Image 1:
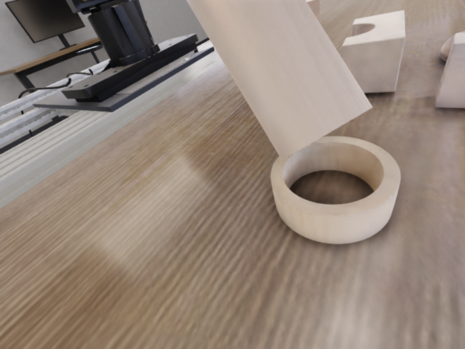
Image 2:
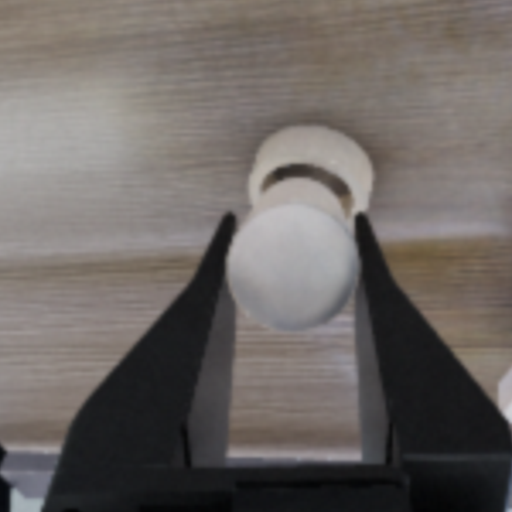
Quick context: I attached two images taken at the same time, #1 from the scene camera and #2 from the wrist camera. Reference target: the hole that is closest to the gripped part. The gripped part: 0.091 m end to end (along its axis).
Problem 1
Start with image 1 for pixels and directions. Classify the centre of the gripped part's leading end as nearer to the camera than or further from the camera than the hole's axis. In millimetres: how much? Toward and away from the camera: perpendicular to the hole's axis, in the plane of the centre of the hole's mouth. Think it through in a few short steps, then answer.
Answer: Image 1: leading end at [323, 135], hole at [329, 168]
Image 2: leading end at [298, 223], hole at [307, 198]
Let g be the gap along the axis, d the offset away from image 1's camera, and s the offset to the right in image 1
s ≈ -1.7 mm
In image 1 it looks 10.6 mm out along the axis: 0.76 g + 0.65 d + 0.01 s = 10.6
In image 2 it looks 8.6 mm out along the axis: 0.73 g - 0.46 d + 0.5 s = 8.6
Solving: g = 13.4 mm, d = 0.7 mm
Final answer: Further, 0.7 mm
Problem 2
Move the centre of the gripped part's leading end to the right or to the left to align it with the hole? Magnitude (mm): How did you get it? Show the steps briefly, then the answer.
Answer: Leading end at [323, 135], hole at [329, 168]
Gap along the axis ≈ 13.4 mm
Pushed straight in, it lands at [323, 167]
Its miss has a component of 5.2 px to the left
Scale that way ≈ 3.04 px/mm
Offset = 5.2 / 3.04 = 1.7 mm
Final answer: Right, 1.7 mm
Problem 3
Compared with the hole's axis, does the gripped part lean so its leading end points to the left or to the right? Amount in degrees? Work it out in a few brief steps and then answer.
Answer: Leading end at [323, 135]
30 mm back along its center line: [275, 57]
If it were straight, that would be at [322, 30]
The difference has a component of 53.7 px to the left
At about 3.7 px/mm, that's 53.7 / 3.7 = 14.5 mm
Its rear end leans asin(14.5 / 30) = 29° that way, so its leading end points to the right
Final answer: Right, 29 deg
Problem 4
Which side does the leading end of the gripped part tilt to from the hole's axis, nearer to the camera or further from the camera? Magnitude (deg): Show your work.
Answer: If it were straight, the gripped part would be seen about 57° from end-on
It's seen about 90° from end-on
Its rear end leans 90 - 57 = 33° further from the camera, so its leading end points nearer to the camera
Final answer: Nearer, 33 deg
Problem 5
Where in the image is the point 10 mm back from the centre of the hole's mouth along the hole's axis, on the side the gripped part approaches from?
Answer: [329, 145]
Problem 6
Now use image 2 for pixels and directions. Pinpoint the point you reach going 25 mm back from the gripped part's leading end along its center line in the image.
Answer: [297, 232]
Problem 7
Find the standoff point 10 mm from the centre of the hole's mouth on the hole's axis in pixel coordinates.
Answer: [301, 219]
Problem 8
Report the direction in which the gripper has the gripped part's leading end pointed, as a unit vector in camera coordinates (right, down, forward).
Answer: [-0.06, -0.07, 1.00]
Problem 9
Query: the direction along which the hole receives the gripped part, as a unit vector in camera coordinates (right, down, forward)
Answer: [0.15, -0.70, 0.70]
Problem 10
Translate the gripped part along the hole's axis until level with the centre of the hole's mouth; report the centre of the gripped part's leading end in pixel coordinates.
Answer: [306, 194]
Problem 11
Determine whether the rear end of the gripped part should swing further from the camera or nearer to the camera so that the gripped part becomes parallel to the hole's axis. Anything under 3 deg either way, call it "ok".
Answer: Further
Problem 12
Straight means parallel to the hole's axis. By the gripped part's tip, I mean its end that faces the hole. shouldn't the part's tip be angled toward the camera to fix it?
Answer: yes
